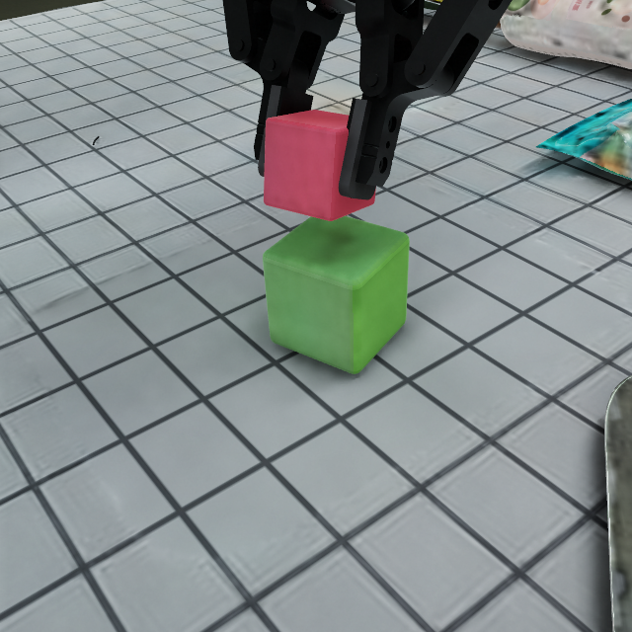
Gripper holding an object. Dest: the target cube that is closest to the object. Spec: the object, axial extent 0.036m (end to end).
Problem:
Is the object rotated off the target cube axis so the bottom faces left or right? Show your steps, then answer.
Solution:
Bottom at [319, 205]
30 mm back along its center line: [324, 134]
If it were straight, that would be at [317, 139]
The difference has a component of 6.9 px right
At about 2.45 px/mm, that's 6.9 / 2.45 = 2.8 mm
Its top leans asin(2.8 / 30) = 5° that way, so its bottom points left
=> Left

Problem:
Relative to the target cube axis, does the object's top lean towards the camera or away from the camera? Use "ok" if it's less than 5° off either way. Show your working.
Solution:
Bottom at [319, 205]
30 mm back along its center line: [324, 134]
If it were straight, that would be at [317, 139]
The difference has a component of 6.1 px away from the camera
At about 0.98 px/mm, that's 6.1 / 0.98 = 6.2 mm
Its top leans asin(6.2 / 30) = 12° that way, so its bottom points towards the camera
=> Away

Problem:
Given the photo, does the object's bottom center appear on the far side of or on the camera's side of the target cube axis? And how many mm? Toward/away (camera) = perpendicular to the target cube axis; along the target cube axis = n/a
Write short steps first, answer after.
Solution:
Bottom at [319, 205], target cube at [336, 241]
Gap along the axis ≈ 16.8 mm
Pushed straight on, it lands at [321, 238]
Its miss has a component of 3.3 px away from the camera
Scale that way ≈ 1.16 px/mm
Offset = 3.3 / 1.16 = 2.8 mm
=> 2.8 mm to the far side

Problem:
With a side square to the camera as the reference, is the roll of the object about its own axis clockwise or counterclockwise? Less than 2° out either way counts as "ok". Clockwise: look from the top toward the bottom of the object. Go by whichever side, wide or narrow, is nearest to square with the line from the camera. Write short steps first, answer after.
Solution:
Across its bottom, its midline runs from [286, 197] to [354, 213]
Square to the camera, that would run from [278, 202] to [360, 207]
So it's rolled about 32° clockwise
=> Clockwise

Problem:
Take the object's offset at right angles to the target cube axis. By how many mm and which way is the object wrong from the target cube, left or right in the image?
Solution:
6.8 mm left

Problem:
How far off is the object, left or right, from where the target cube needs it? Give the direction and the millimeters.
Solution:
6.8 mm left

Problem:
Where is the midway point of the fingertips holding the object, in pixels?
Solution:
[317, 171]

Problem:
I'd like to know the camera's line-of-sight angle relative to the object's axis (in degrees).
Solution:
74

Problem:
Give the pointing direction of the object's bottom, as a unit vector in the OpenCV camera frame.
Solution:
[-0.06, 0.91, 0.42]

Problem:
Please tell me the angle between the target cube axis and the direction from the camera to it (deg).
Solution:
59
